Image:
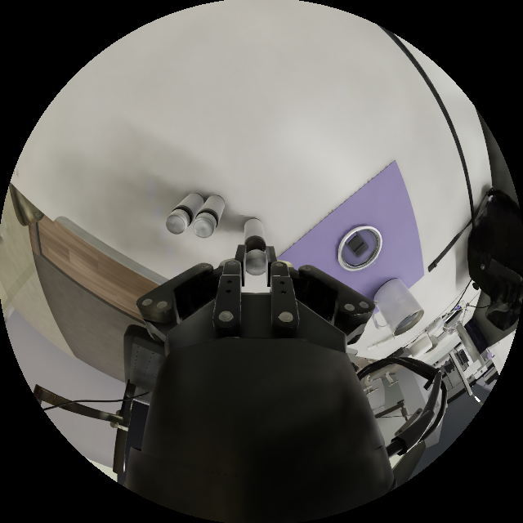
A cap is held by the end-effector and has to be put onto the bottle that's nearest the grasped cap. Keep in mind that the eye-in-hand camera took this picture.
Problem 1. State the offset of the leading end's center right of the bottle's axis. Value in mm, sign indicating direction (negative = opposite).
0

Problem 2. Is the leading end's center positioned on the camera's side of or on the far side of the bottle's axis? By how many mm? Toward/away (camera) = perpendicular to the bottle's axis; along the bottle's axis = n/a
2 mm to the camera's side

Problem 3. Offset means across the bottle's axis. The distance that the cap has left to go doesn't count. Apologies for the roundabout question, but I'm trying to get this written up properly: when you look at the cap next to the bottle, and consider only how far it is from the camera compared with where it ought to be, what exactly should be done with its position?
Move it farther from the camera
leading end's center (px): (256, 258)
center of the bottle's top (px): (255, 252)
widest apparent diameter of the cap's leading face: 22 px
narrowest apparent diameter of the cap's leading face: 18 px
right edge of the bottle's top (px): (263, 251)
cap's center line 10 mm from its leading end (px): (256, 265)
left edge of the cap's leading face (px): (245, 259)
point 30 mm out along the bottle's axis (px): (256, 270)
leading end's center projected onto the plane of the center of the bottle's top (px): (255, 250)
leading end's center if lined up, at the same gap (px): (256, 260)
